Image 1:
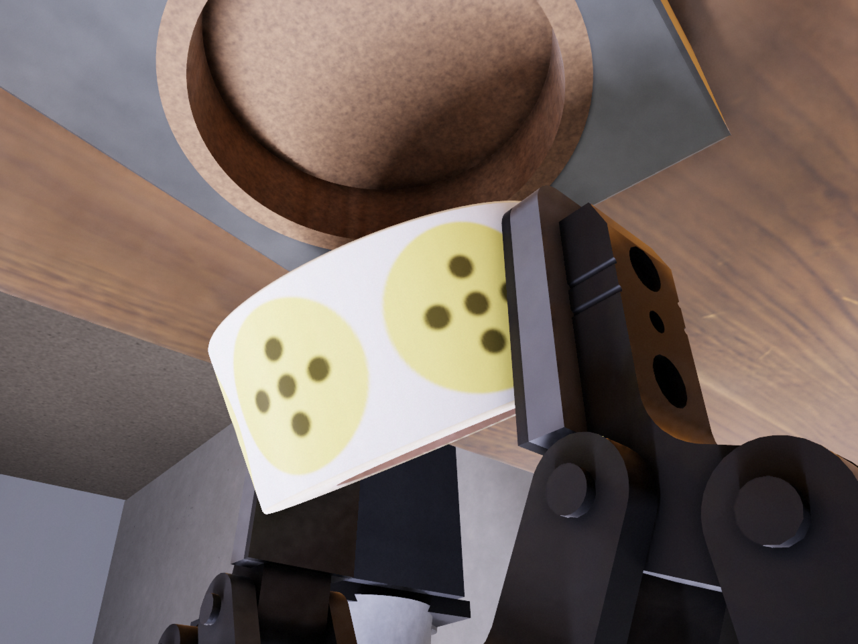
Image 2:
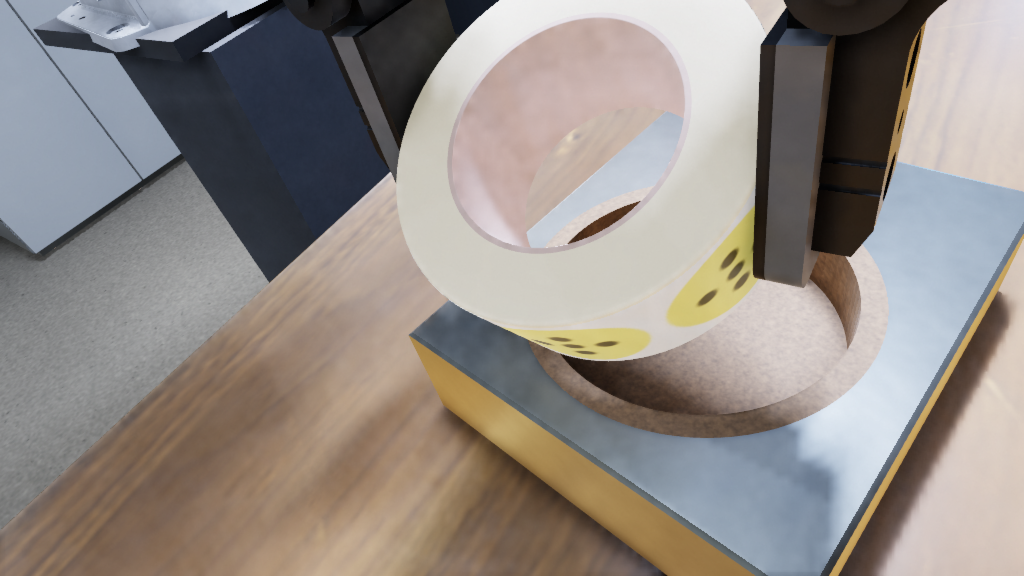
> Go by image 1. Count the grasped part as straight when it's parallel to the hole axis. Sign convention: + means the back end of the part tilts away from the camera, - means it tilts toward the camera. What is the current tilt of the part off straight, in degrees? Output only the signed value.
+21
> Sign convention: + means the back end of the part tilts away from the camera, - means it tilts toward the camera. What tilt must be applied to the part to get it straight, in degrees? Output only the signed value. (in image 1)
-21
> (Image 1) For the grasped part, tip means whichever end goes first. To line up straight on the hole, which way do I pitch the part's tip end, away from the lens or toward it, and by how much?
Away from the lens, 21°
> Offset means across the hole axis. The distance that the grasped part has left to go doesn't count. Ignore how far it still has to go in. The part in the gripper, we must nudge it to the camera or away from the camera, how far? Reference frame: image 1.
To the camera, 14.8 mm.
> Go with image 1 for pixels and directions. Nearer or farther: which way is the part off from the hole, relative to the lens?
Farther
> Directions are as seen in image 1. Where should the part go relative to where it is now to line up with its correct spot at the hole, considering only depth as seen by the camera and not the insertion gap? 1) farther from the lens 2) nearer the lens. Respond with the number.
2
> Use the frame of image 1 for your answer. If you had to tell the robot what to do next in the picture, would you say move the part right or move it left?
I'd say move it left.
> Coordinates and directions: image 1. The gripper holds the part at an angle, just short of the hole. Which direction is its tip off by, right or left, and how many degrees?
Left, 22 degrees
